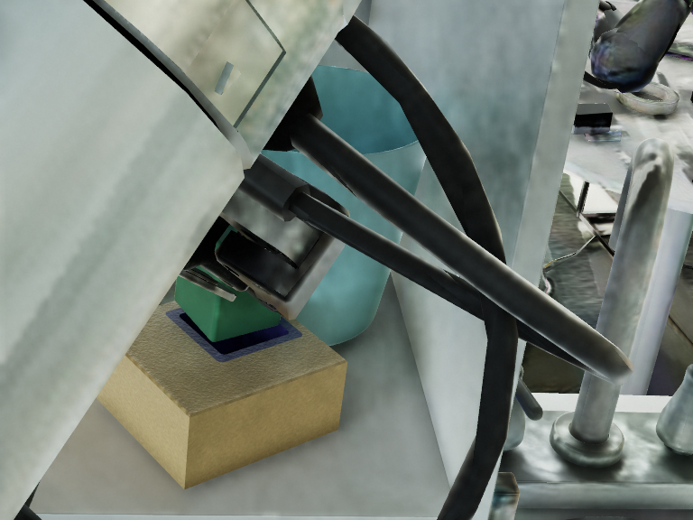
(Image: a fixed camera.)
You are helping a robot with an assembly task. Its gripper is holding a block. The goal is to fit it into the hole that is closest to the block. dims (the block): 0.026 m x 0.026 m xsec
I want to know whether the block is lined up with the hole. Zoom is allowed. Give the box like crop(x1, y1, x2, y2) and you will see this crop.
crop(120, 220, 360, 460)
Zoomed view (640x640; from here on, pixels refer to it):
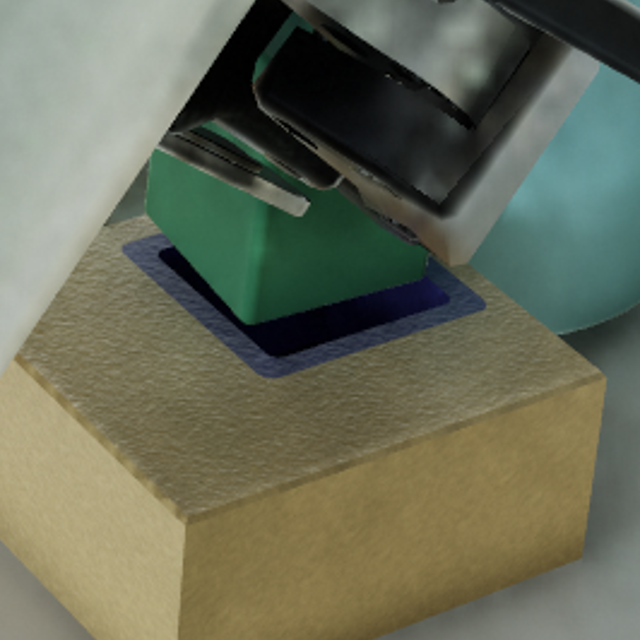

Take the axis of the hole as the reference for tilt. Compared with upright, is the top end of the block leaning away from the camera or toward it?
toward

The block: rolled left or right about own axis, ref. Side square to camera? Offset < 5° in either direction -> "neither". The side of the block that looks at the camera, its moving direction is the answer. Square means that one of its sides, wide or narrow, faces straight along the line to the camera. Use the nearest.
right

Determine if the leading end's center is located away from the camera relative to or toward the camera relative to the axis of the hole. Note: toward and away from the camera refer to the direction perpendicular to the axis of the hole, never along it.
away

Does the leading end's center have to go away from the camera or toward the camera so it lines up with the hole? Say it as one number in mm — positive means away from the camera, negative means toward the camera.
-1.5
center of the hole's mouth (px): (303, 276)
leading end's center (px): (283, 247)
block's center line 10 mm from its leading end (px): (293, 180)
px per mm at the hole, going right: 8.2
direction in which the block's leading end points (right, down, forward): [-0.16, 0.83, 0.54]
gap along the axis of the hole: 3.1 mm
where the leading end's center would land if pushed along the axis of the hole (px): (282, 268)
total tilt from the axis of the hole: 4°
